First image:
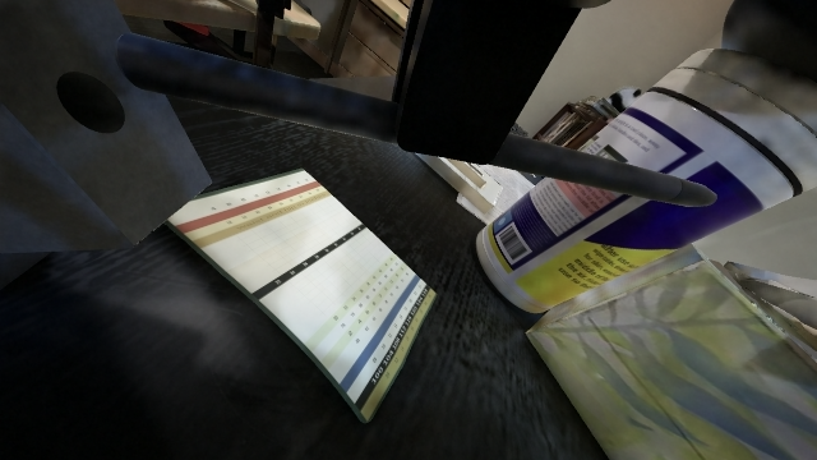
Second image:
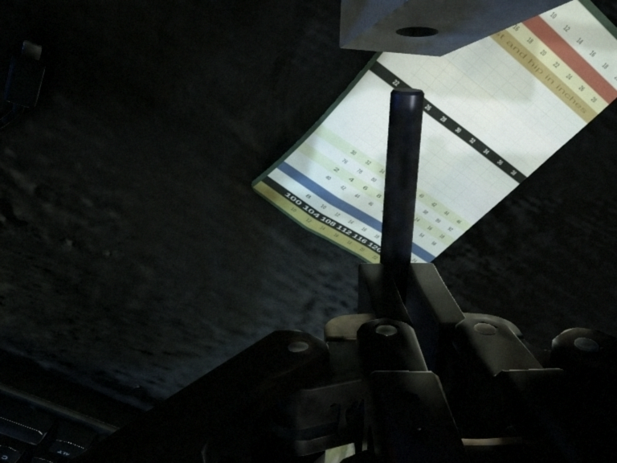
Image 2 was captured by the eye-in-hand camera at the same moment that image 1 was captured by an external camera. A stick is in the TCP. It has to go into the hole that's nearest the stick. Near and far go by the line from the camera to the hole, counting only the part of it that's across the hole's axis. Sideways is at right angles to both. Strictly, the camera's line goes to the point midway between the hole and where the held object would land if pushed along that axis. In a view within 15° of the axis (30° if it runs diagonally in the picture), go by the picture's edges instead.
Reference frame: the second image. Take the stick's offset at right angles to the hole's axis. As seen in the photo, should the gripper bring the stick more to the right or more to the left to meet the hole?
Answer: It should bring it more to the right.
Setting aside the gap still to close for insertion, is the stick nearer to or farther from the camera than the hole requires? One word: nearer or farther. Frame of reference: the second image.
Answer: nearer
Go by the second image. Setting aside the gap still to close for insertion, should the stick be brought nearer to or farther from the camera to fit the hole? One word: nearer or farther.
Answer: farther
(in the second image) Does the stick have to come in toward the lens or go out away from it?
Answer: out
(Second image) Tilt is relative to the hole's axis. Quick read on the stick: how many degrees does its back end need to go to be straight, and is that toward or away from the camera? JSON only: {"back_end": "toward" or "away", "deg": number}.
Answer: {"back_end": "toward", "deg": 15}
